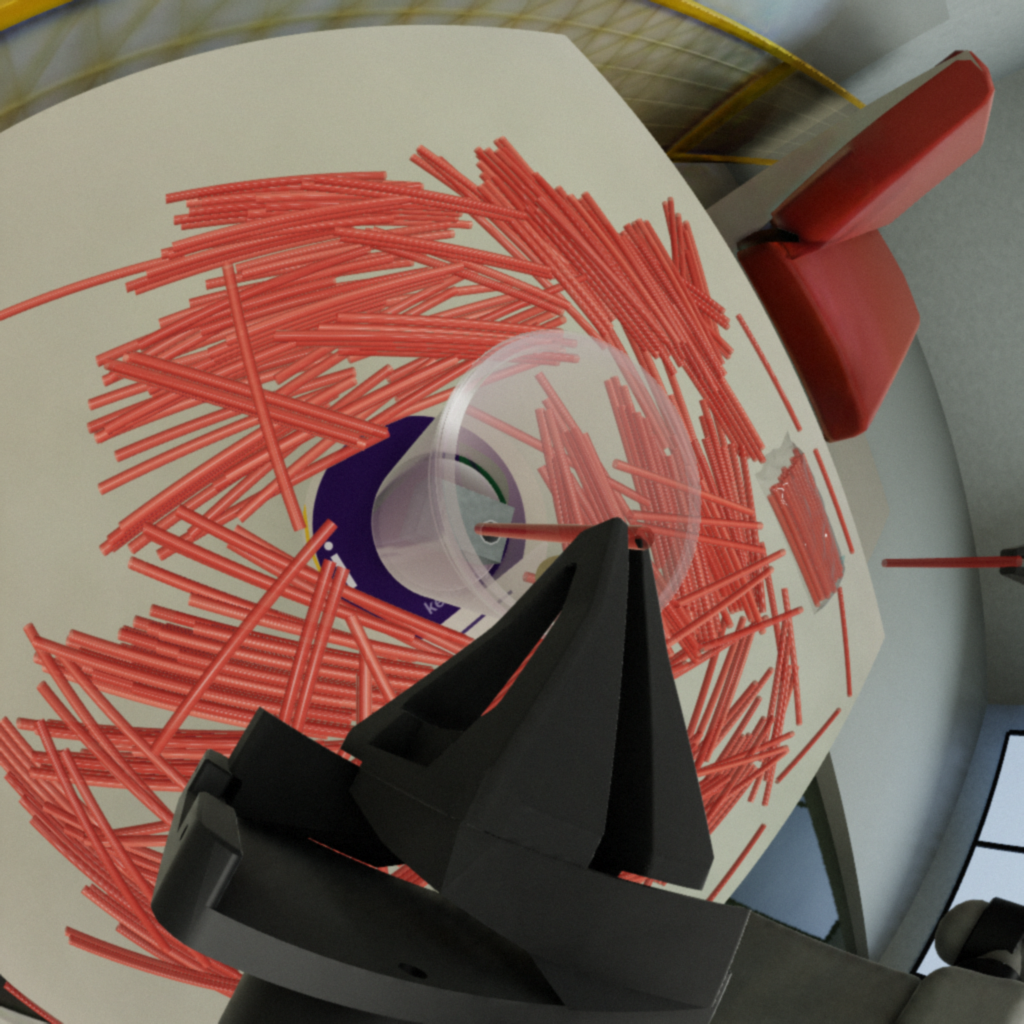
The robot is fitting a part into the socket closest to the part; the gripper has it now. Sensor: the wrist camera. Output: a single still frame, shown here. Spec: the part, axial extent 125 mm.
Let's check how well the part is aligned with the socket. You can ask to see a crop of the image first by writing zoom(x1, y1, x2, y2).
zoom(420, 480, 520, 580)
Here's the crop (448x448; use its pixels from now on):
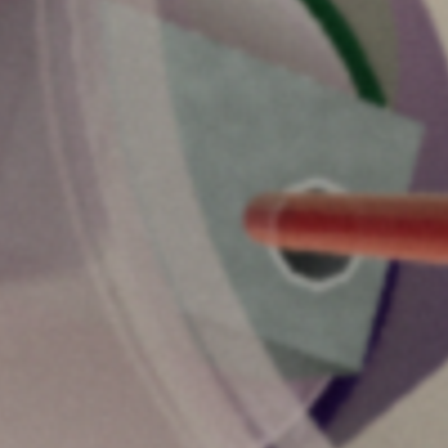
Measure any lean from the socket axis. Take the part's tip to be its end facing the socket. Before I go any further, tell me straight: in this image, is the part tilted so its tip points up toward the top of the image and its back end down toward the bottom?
Yes
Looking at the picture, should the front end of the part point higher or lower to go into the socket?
lower
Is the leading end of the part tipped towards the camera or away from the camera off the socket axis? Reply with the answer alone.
away
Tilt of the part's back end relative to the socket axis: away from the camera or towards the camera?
towards
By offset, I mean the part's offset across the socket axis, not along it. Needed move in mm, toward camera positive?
-5.8 mm
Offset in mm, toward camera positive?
5.8 mm
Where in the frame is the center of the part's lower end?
[269, 218]
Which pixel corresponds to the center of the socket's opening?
[317, 234]
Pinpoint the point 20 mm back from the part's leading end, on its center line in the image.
[332, 222]
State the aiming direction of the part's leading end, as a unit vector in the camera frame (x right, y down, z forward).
[-0.36, 0.01, 0.93]
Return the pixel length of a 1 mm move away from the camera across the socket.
8.8
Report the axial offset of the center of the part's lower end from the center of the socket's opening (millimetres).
1.8
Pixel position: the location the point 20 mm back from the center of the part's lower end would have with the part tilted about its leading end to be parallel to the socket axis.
[354, 199]
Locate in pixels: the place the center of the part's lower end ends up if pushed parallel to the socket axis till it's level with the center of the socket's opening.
[262, 220]
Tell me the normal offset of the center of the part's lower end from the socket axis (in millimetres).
6.3
